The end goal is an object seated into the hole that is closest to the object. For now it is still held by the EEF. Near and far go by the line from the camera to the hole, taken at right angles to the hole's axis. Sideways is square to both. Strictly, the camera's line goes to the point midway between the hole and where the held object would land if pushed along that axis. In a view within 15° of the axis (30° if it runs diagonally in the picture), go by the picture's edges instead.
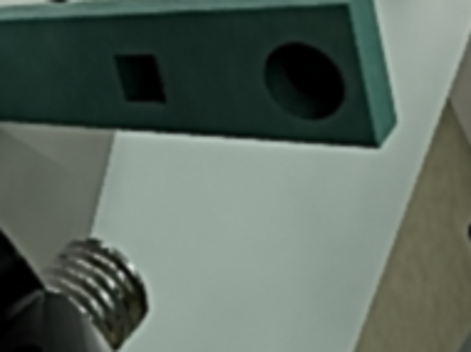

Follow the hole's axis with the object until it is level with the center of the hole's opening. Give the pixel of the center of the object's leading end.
(301, 80)
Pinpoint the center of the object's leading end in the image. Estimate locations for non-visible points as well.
(111, 276)
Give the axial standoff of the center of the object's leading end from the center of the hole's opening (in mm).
86 mm
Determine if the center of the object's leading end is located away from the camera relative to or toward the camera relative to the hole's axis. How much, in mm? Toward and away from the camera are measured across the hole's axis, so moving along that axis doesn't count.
0 mm
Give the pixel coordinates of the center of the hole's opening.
(302, 81)
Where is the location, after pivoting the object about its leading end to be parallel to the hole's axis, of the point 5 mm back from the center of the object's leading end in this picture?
(95, 293)
